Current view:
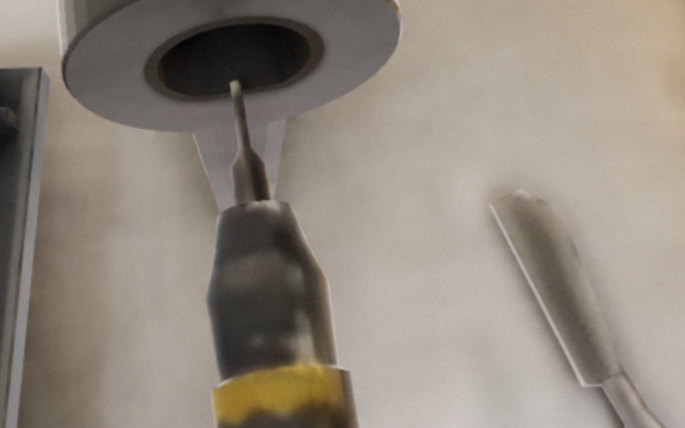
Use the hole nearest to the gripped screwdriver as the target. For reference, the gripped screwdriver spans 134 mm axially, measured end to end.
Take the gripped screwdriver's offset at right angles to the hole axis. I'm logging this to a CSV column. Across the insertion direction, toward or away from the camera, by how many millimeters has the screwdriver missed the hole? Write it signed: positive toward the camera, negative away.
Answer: -2
